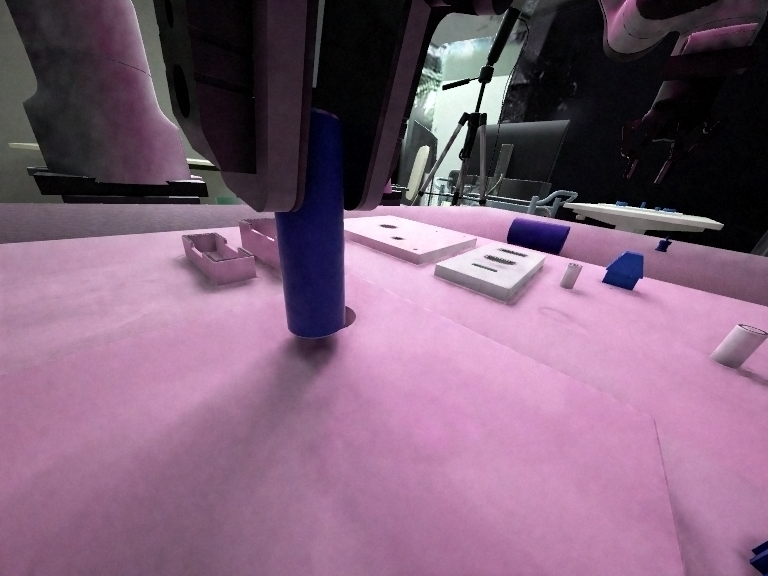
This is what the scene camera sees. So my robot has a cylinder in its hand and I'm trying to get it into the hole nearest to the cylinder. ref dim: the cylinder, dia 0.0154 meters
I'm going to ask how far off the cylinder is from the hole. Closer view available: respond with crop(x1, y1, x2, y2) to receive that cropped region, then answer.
crop(170, 100, 530, 460)
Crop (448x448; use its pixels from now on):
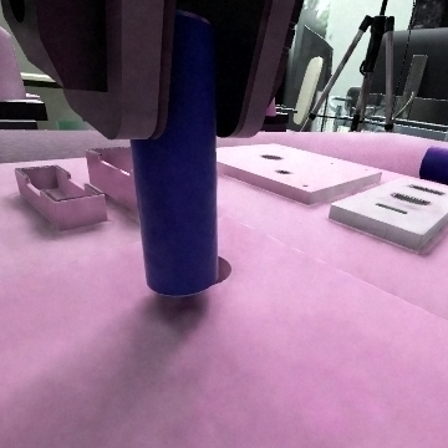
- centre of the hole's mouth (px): (200,268)
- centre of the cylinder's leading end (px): (183,279)
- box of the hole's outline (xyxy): [168, 253, 230, 285]
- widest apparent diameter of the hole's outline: 62 px
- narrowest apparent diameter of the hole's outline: 33 px
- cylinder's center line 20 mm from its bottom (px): (177,192)
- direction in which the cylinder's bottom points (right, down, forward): [-0.05, 0.93, 0.37]
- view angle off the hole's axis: 58°
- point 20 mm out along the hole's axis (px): (201,196)
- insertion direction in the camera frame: [-0.10, 0.90, 0.42]

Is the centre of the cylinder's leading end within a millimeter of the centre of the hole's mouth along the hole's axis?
no
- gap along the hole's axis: 4.1 mm
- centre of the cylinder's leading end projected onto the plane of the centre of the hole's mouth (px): (183,294)

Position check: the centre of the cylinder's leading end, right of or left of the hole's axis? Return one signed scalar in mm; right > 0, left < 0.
-4.0

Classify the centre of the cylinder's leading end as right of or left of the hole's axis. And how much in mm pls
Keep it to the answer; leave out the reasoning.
4.0 mm left

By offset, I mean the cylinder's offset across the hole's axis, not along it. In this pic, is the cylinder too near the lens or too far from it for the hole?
Too near

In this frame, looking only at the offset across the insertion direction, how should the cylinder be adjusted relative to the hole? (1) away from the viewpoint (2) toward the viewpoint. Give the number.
1

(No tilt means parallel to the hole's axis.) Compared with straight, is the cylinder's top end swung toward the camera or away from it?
The top end is swung away from the camera.

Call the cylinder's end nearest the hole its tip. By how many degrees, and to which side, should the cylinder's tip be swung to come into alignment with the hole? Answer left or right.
3 degrees, left

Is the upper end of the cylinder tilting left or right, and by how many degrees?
Left, 3 degrees
